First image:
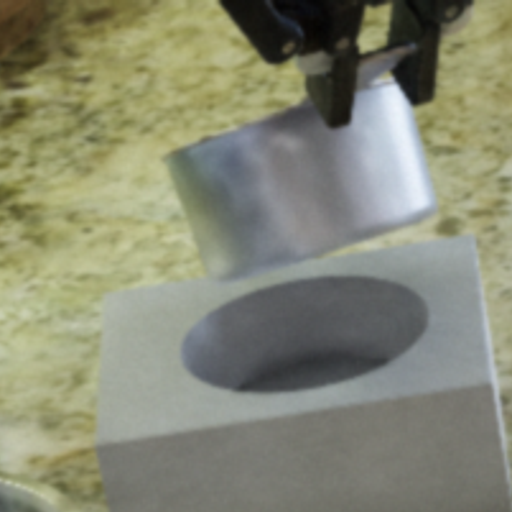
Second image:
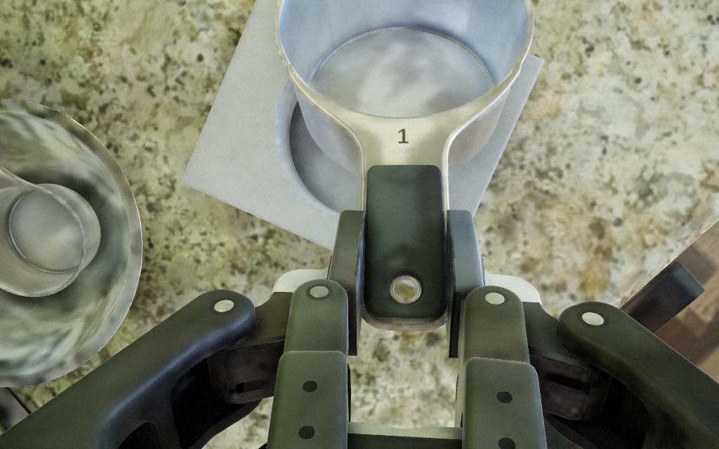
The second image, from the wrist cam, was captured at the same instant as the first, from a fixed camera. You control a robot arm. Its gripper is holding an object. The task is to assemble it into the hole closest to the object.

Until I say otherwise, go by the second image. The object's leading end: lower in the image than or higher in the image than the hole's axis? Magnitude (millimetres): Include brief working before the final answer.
Lower end at [400, 99], hole at [366, 127]
Gap along the axis ≈ 21.9 mm
Pushed straight in, it lands at [401, 109]
Its miss has a component of 18.2 px toward the top of the picture
Scale that way ≈ 2.24 px/mm
Offset = 18.2 / 2.24 = 8.1 mm
Final answer: Higher, 8.1 mm
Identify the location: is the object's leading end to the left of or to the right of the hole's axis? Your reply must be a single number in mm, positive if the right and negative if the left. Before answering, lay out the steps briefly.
Lower end at [400, 99], hole at [366, 127]
Gap along the axis ≈ 21.9 mm
Pushed straight in, it lands at [401, 109]
Its miss has a component of 35.2 px to the right
Scale that way ≈ 2.23 px/mm
Offset = 35.2 / 2.23 = 15.8 mm
Final answer: 15.8
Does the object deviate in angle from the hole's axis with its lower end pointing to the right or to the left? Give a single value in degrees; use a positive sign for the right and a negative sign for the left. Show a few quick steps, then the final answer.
Lower end at [400, 99]
50 mm back along its center line: [402, 5]
If it were straight, that would be at [396, 70]
The difference has a component of 5.1 px to the right
At about 3.08 px/mm, that's 5.1 / 3.08 = 1.7 mm
Its top leans asin(1.7 / 50) = 2° that way, so its lower end points to the left
Final answer: -2
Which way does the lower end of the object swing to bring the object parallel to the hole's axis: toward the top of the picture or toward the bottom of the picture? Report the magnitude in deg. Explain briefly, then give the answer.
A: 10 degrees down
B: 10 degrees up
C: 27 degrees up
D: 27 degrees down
Lower end at [400, 99]
50 mm back along its center line: [402, 5]
If it were straight, that would be at [396, 70]
The difference has a component of 70.2 px toward the top of the picture
At about 3.09 px/mm, that's 70.2 / 3.09 = 22.7 mm
Its top leans asin(22.7 / 50) = 27° that way, so its lower end points toward the bottom of the picture
Final answer: C
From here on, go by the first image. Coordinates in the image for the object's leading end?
[325, 251]
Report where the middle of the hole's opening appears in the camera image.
[304, 332]
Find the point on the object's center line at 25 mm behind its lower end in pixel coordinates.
[303, 179]
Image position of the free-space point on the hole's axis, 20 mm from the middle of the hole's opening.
[294, 279]
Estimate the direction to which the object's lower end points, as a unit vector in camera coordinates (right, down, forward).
[0.31, 0.95, 0.02]
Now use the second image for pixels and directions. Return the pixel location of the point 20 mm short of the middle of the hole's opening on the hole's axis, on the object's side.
[362, 121]
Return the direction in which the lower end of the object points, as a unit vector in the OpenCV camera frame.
[0.05, 0.43, 0.90]
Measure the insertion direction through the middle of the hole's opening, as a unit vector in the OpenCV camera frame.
[0.09, -0.03, 1.00]
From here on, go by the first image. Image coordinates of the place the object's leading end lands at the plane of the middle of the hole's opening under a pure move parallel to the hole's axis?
[336, 309]
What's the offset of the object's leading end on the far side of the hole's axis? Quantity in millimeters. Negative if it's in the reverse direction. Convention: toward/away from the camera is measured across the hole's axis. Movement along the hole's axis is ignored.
13.2
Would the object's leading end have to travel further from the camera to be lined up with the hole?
No
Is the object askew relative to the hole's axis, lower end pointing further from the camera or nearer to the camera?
Nearer
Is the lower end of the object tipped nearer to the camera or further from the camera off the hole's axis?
Nearer
